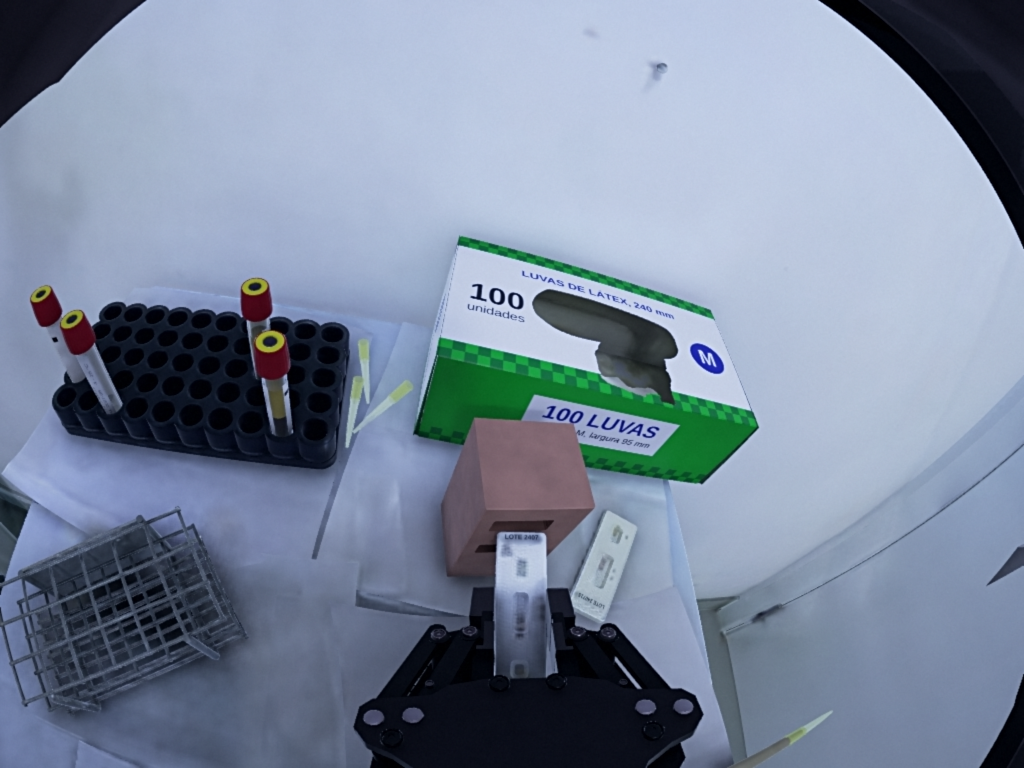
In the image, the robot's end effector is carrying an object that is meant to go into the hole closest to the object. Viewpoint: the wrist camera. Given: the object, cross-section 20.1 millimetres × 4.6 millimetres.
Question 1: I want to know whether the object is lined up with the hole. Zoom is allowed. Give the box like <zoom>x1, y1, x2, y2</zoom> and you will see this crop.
<zoom>360, 460, 640, 740</zoom>
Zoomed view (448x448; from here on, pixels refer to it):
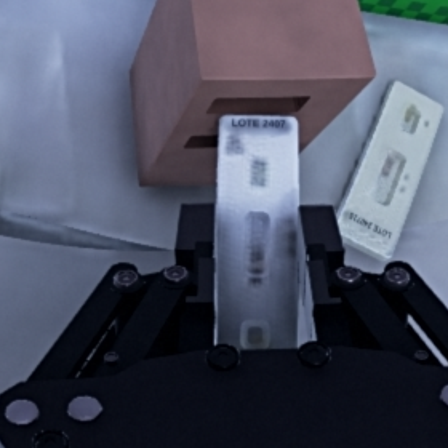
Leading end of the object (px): [258, 117]
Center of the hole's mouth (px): [258, 105]
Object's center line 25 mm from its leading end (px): [257, 210]
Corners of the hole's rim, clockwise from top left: [215, 97], [311, 96], [297, 112], [204, 114]
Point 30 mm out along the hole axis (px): [277, 217]
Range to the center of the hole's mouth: 19.4 cm
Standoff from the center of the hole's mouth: 1.6 mm
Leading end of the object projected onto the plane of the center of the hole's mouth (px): [257, 112]

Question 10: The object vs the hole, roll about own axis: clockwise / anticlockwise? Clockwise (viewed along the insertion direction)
Anticlockwise

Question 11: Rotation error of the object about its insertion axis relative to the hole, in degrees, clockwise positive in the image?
-16

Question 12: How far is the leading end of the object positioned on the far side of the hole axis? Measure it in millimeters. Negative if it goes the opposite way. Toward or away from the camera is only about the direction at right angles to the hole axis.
+4.7

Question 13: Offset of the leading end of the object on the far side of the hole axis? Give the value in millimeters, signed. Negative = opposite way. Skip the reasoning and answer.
+4.7
